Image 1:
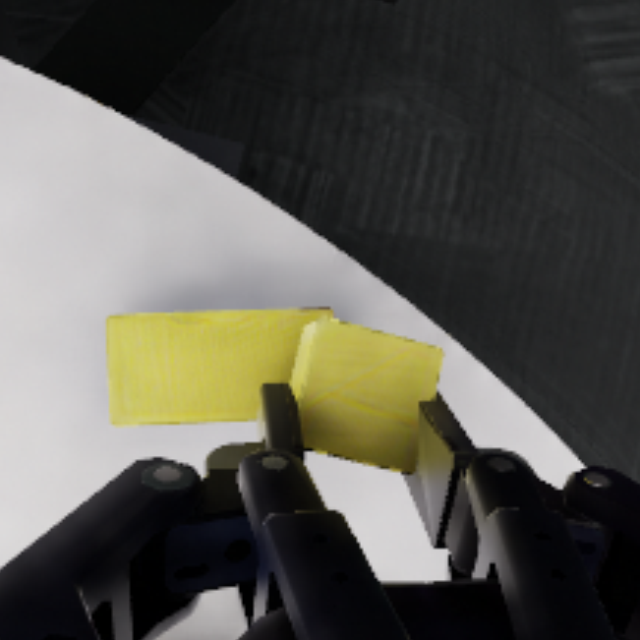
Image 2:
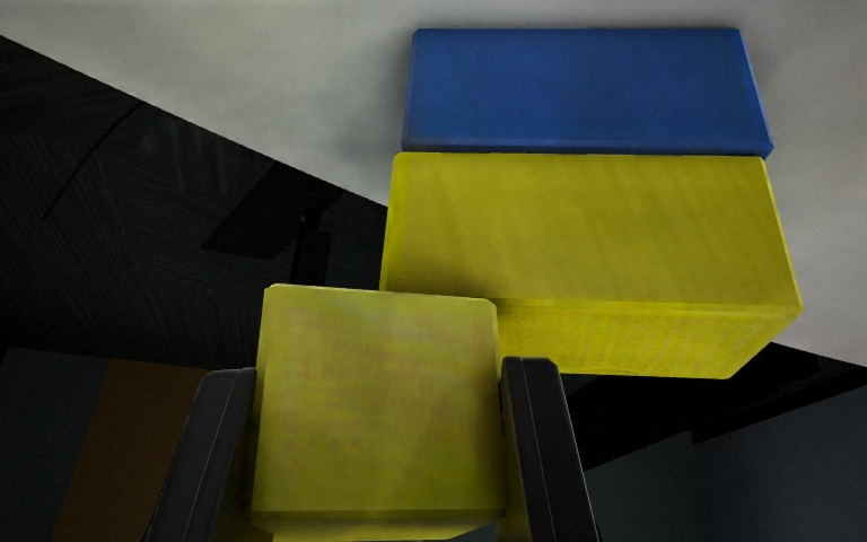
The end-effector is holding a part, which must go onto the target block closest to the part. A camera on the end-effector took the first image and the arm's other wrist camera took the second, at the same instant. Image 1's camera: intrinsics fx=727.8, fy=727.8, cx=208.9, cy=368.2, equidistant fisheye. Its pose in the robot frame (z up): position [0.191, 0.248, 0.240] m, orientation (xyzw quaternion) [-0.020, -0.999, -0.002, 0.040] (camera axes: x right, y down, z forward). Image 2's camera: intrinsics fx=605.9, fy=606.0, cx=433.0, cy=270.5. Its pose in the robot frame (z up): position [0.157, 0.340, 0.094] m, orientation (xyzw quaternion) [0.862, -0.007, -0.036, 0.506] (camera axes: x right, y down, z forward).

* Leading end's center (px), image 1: [346, 394]
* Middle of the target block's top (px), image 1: [224, 366]
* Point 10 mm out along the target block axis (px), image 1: [228, 366]
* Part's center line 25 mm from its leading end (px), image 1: [366, 396]
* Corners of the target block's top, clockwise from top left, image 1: [104, 314], [335, 306], [339, 417], [108, 428]
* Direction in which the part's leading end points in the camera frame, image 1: [0.01, 0.01, 1.00]
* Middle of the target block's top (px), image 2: [573, 344]
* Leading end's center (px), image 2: [370, 332]
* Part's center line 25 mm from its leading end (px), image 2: [368, 512]
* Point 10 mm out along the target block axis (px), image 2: [577, 405]
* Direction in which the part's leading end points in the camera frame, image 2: [-0.04, -0.88, 0.47]
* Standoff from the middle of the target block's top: 3 mm
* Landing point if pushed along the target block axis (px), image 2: [372, 316]
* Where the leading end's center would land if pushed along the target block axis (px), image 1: [344, 393]
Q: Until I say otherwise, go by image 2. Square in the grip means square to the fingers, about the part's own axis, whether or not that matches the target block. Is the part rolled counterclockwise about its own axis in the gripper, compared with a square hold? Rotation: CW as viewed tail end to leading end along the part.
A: No
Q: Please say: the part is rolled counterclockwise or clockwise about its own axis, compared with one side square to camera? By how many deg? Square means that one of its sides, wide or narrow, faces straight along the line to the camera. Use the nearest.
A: Clockwise, 8.1°
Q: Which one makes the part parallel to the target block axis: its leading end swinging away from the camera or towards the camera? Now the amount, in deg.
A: Away, 1.0°
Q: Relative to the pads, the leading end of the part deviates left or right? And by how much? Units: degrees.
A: Left, 0.5°
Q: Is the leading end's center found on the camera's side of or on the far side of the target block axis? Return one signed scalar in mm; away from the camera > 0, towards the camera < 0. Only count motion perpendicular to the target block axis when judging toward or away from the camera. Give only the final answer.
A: -8
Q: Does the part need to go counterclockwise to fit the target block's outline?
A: Yes
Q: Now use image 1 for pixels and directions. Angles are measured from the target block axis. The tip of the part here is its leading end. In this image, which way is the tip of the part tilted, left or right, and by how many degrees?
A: Right, 5.3 degrees
